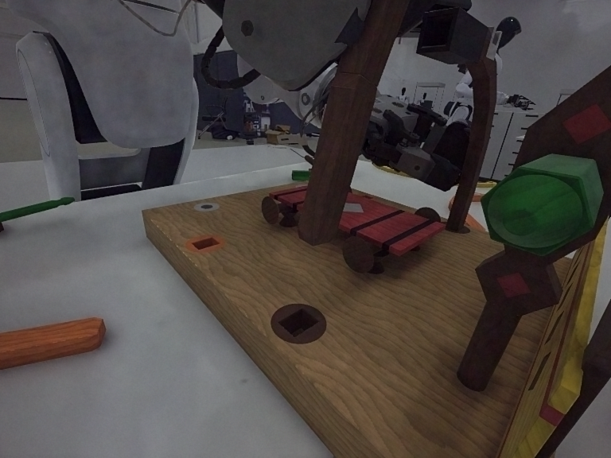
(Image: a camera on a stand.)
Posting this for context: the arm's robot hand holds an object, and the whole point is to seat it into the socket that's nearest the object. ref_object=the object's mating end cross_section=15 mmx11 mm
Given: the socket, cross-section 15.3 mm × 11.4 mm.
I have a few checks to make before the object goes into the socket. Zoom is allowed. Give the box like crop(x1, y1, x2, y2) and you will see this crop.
crop(170, 80, 470, 380)
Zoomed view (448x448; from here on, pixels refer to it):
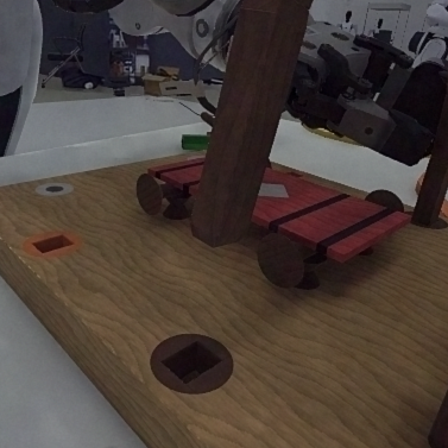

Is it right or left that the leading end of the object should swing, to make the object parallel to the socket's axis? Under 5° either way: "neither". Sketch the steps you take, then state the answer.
Leading end at (216, 239)
50 mm back along its center line: (261, 66)
If it were straight, that would be at (231, 62)
The difference has a component of 30.3 px right
At about 3.91 px/mm, that's 30.3 / 3.91 = 7.7 mm
Its back end leans asin(7.7 / 50) = 9° that way, so its leading end points left
So: right

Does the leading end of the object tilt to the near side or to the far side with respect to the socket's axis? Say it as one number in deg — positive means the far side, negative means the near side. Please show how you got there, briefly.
If it were straight, the object would be seen about 63° from end-on
It's seen about 68° from end-on
Its back end leans 68 - 63 = 5° to the far side, so its leading end points to the near side
So: -5

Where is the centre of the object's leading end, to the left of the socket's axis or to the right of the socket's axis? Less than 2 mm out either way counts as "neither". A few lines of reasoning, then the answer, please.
Leading end at (216, 239), socket at (192, 361)
Gap along the axis ≈ 44.0 mm
Pushed straight in, it lands at (205, 352)
Its miss has a component of 13.2 px right
Scale that way ≈ 2.93 px/mm
Offset = 13.2 / 2.93 = 4.5 mm
So: right

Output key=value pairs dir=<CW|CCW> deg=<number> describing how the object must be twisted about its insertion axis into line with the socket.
dir=CW deg=4

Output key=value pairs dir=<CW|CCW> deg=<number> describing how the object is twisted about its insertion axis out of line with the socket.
dir=CCW deg=4

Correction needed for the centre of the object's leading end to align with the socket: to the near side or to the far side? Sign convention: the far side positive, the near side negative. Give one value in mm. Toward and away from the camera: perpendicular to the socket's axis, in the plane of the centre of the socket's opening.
-4.9

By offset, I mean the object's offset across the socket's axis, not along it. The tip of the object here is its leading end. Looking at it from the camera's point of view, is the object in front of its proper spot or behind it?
behind

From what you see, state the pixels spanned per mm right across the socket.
3.0

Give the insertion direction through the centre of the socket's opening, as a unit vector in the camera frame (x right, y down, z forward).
[-0.07, 0.91, 0.42]

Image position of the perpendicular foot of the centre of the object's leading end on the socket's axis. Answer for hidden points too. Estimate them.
(200, 245)
